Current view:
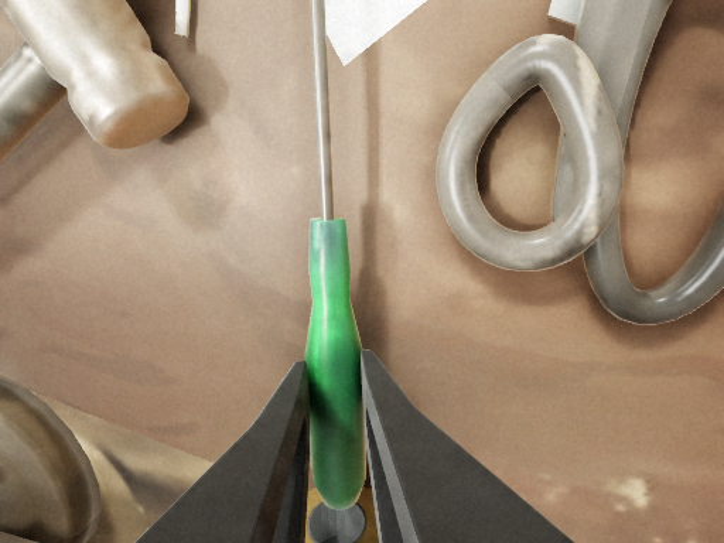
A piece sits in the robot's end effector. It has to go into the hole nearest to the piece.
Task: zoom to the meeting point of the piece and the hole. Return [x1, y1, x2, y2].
[200, 263, 480, 543]
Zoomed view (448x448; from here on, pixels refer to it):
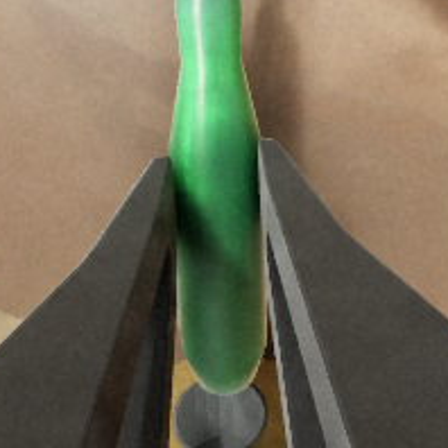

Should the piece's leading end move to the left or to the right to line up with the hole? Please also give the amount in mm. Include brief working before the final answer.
Leading end at [226, 372], hole at [220, 414]
Gap along the axis ≈ 7.9 mm
Pushed straight in, it lands at [227, 403]
Its miss has a component of 7.8 px to the right
Scale that way ≈ 4.89 px/mm
Offset = 7.8 / 4.89 = 1.6 mm
=> Left, 1.6 mm

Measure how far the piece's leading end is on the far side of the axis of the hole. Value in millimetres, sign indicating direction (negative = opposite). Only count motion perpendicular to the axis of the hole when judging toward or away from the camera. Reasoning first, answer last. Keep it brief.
Leading end at [226, 372], hole at [220, 414]
Gap along the axis ≈ 7.9 mm
Pushed straight in, it lands at [227, 403]
Its miss has a component of 10.4 px further from the camera
Scale that way ≈ 4.29 px/mm
Offset = 10.4 / 4.29 = 2.4 mm
=> 2.4

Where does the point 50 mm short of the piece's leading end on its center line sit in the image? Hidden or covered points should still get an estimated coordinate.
[216, 153]

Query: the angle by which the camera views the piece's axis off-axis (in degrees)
44 degrees

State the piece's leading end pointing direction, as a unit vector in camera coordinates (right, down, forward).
[0.02, 0.96, 0.28]

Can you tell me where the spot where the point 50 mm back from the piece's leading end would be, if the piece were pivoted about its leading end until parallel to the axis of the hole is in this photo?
[215, 152]
